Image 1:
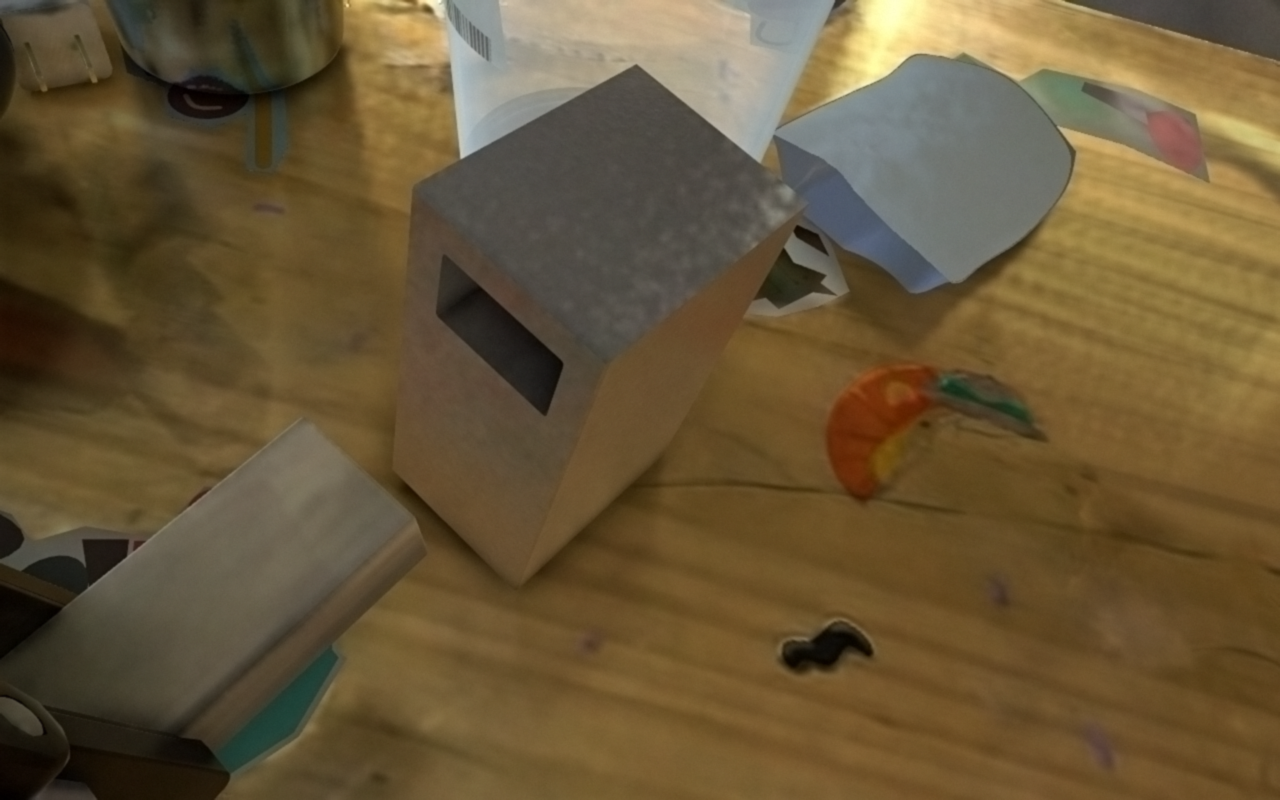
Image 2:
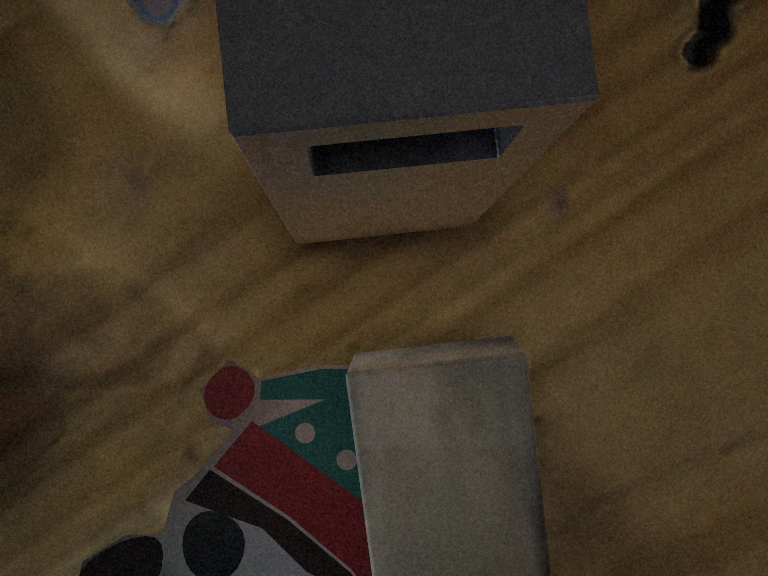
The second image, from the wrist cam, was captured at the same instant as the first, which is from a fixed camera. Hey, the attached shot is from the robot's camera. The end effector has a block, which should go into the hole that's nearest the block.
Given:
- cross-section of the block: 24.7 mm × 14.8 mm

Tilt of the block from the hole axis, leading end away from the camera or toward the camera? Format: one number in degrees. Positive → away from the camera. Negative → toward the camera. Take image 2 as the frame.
-9
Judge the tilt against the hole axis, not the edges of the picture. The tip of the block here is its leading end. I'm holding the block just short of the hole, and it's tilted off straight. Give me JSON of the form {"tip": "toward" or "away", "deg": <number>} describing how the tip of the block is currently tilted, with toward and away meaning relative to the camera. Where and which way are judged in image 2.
{"tip": "toward", "deg": 9}
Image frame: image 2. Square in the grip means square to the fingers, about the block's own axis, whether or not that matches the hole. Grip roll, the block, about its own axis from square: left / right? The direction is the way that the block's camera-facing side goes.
Right
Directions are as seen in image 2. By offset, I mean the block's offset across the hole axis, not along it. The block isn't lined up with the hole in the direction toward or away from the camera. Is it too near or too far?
Too far
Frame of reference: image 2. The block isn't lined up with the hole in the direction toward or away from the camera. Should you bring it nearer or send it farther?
Nearer
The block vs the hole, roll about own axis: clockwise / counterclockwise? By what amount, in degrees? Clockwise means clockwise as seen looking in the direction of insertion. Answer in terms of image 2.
Counterclockwise, 6 degrees
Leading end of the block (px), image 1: [368, 484]
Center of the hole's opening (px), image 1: [495, 337]
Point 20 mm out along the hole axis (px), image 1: [394, 408]
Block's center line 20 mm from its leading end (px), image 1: [260, 578]
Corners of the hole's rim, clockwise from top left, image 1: [442, 252], [564, 363], [545, 417], [435, 314]
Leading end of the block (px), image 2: [434, 352]
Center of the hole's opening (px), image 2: [411, 152]
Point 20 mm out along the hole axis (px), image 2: [429, 309]
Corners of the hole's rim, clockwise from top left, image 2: [305, 146], [525, 124], [499, 157], [313, 176]
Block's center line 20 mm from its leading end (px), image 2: [450, 486]
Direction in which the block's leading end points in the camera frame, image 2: [-0.13, -0.99, -0.10]
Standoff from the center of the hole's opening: 25.7 mm
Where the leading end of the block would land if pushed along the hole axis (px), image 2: [413, 176]
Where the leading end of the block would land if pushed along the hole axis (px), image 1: [490, 393]
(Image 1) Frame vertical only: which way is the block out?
Toward the bottom
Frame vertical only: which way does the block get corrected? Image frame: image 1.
Toward the top
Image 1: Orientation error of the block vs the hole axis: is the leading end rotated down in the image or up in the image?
Up
